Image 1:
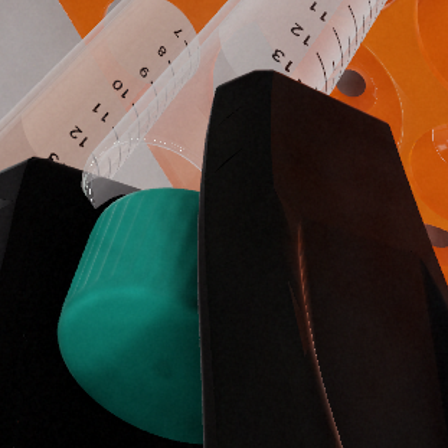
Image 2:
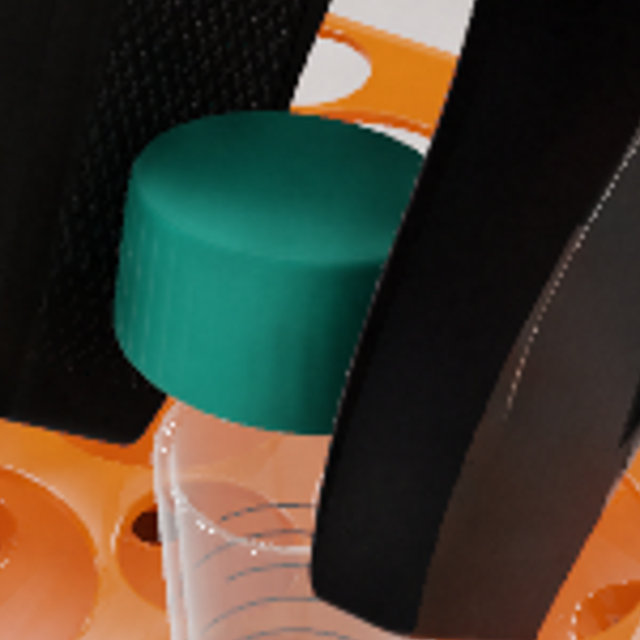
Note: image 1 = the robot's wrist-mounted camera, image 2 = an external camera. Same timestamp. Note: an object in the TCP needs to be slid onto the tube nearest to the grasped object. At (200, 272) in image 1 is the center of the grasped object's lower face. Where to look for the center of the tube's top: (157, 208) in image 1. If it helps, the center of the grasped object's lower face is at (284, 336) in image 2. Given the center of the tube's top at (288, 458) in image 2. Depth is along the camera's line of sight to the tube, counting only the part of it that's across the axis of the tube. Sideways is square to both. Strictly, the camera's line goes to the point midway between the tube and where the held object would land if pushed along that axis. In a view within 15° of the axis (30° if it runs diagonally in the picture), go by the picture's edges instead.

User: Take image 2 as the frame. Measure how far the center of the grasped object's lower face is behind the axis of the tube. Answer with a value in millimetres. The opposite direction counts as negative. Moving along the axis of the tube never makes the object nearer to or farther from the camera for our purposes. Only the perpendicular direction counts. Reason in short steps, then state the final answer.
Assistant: Image 2: leading end at (284, 336), tube at (288, 458)
Image 1: leading end at (200, 272), tube at (157, 208)
Let g be the gap along the axis, d the offset away from image 2's camera, and s the offset to the right in image 2
s ≈ 0.3 mm
In image 2 it looks 7.4 mm out along the axis: 0.72 g + 0.7 d = 7.4
In image 1 it looks 6.7 mm across the axis (right is positive): 0.99 d + 0.13 s = 6.7
Solving: g = 3.7 mm, d = 6.7 mm
=> 6.7

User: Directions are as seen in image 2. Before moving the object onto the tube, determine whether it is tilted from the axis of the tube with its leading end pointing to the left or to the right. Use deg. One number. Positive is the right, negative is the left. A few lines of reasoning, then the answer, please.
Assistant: Leading end at (284, 336)
10 mm back along its center line: (291, 198)
If it were straight, that would be at (276, 211)
The difference has a component of 16.4 px to the right
At about 16.71 px/mm, that's 16.4 / 16.71 = 1.0 mm
Its rear end leans asin(1.0 / 10) = 6° that way, so its leading end points to the left
=> -6

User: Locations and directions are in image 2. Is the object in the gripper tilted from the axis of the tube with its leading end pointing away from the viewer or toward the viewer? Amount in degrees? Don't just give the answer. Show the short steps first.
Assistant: If it were straight, the object would be seen about 49° from end-on
It's seen about 57° from end-on
Its rear end leans 57 - 49 = 8° away from the viewer, so its leading end points toward the viewer
=> 8° toward

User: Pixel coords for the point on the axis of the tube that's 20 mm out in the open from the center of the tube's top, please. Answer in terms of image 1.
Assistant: (56, 346)

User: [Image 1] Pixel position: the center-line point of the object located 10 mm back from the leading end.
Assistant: (167, 359)

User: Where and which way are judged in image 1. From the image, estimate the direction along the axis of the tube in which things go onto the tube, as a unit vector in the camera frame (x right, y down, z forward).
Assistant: [0.42, -0.39, 0.82]

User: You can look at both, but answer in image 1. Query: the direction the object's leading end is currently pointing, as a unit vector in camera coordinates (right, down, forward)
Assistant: [0.32, -0.53, 0.78]

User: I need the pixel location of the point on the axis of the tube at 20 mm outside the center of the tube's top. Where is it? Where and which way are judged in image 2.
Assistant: (271, 200)

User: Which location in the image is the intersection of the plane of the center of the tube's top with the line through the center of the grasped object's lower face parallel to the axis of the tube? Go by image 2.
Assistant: (287, 382)

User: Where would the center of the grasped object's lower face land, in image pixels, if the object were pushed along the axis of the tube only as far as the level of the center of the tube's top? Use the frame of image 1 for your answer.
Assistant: (216, 247)
